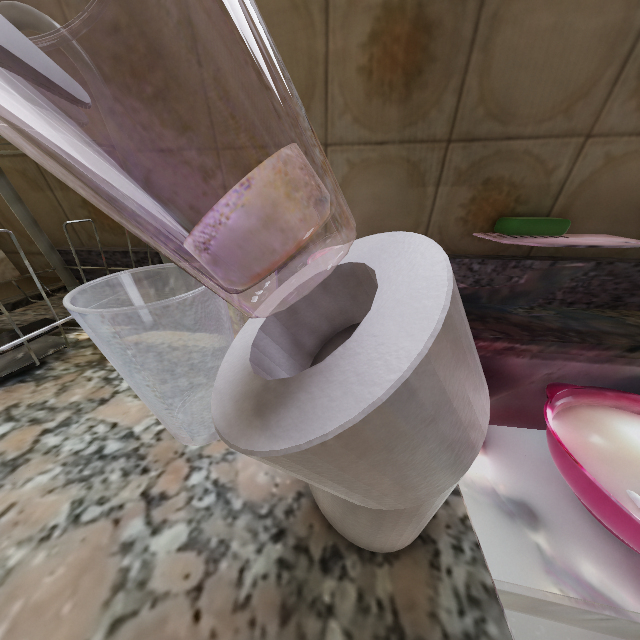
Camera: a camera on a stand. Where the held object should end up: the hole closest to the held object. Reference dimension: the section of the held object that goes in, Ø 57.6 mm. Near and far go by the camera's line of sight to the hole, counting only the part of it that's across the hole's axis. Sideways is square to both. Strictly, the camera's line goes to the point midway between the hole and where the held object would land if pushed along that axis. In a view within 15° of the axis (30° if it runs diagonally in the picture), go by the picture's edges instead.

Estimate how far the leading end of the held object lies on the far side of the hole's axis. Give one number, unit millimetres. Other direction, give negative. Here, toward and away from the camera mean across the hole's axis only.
4
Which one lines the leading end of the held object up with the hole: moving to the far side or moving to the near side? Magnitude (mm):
Near side, 4 mm
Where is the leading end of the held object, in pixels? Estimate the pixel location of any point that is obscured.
(300, 271)
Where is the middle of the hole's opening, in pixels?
(306, 311)
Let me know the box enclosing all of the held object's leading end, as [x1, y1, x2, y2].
[250, 227, 358, 321]
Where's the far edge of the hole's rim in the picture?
(292, 290)
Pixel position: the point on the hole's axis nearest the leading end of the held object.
(285, 287)
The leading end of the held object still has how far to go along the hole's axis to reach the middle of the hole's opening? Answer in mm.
13 mm
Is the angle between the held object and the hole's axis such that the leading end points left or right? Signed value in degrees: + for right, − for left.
1
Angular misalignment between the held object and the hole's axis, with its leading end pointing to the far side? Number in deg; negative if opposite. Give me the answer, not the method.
-2
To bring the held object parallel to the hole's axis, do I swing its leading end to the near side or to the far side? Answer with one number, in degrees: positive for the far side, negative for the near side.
2
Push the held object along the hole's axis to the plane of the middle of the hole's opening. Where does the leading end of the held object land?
(319, 295)
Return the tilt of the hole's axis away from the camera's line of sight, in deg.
64 degrees
